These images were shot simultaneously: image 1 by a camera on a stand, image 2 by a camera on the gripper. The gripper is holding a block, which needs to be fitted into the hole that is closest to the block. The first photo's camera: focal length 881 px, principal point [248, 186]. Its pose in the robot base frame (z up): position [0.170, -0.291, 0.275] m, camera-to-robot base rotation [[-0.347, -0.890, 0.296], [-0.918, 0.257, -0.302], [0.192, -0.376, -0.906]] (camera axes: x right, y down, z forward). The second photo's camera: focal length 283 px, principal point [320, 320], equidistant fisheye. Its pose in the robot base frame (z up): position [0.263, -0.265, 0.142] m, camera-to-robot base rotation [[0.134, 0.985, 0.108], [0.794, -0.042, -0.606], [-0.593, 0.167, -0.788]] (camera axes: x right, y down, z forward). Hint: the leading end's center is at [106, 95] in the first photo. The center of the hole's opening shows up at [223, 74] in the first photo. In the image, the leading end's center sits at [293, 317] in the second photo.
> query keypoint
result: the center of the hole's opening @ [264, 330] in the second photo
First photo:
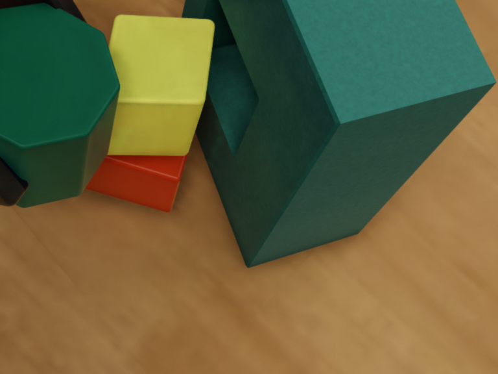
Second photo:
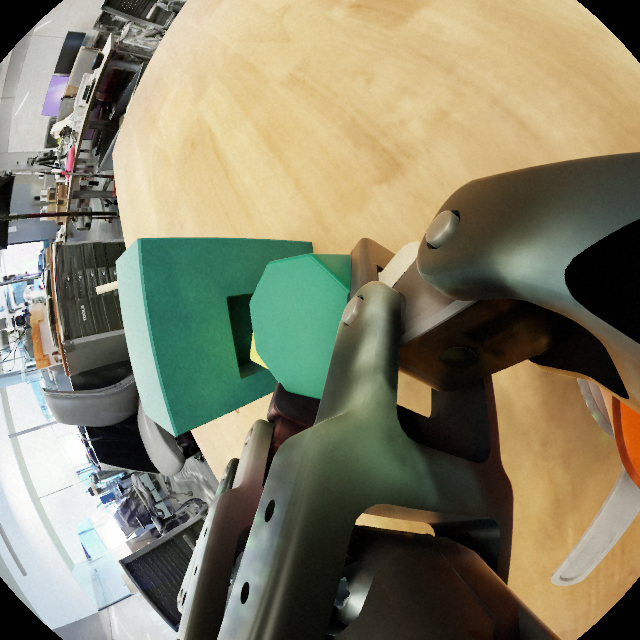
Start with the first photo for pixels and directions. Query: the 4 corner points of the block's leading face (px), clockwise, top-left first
[102, 26], [123, 91], [110, 157], [93, 99]
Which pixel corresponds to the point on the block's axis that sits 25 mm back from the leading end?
[9, 113]
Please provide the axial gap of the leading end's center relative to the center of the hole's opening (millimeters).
39 mm
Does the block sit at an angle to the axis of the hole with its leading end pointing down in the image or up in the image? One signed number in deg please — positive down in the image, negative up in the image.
+2.8
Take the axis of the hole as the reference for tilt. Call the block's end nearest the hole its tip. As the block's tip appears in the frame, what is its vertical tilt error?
Tip tilted down
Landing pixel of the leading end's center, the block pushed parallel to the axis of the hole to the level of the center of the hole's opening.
[244, 63]
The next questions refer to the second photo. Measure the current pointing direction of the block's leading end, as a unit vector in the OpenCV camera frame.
[-0.78, 0.00, 0.63]
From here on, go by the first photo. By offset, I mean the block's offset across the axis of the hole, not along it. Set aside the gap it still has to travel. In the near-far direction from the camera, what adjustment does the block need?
Move it farther from the camera.
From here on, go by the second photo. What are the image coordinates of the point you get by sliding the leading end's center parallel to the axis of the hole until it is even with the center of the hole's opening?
[230, 322]
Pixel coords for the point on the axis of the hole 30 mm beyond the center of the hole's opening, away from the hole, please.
[311, 329]
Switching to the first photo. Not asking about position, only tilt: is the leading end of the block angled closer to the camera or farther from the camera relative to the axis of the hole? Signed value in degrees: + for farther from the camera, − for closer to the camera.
+0.7
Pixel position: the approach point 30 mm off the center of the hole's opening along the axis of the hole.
[126, 97]
